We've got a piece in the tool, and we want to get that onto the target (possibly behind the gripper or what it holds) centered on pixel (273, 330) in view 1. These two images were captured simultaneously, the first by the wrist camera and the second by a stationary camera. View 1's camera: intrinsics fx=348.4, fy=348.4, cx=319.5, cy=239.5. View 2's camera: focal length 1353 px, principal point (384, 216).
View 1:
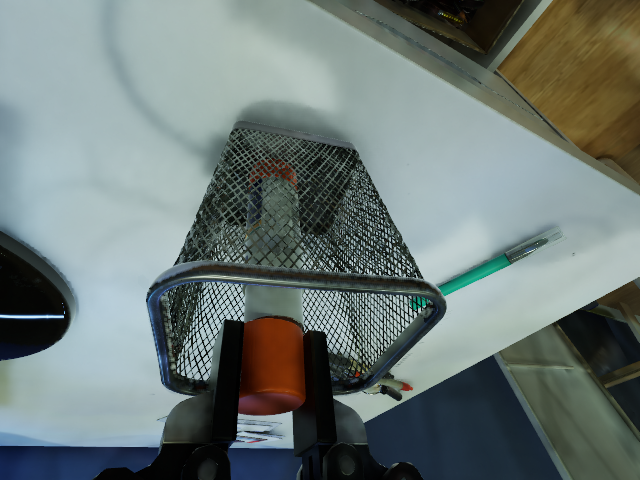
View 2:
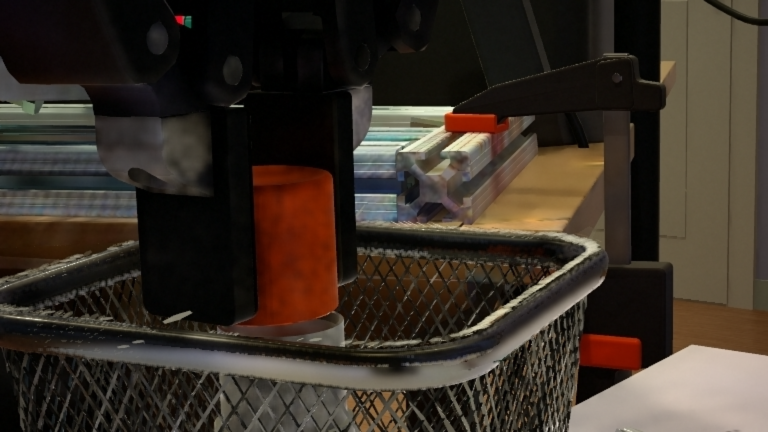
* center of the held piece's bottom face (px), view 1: (267, 335)
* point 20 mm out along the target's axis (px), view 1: (274, 381)
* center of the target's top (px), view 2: (280, 321)
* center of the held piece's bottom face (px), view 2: (265, 307)
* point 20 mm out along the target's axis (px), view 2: (276, 216)
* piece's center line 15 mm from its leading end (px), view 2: (261, 229)
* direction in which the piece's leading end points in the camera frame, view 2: [0.03, 0.98, 0.18]
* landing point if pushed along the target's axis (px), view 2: (266, 323)
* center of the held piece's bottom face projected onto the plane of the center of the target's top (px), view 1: (267, 328)
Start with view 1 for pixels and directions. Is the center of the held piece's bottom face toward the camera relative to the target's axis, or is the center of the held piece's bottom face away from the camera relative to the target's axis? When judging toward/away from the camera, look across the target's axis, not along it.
toward
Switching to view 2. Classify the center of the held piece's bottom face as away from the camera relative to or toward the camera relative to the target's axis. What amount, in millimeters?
1.6 mm toward
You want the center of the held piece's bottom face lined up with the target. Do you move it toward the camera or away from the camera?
away
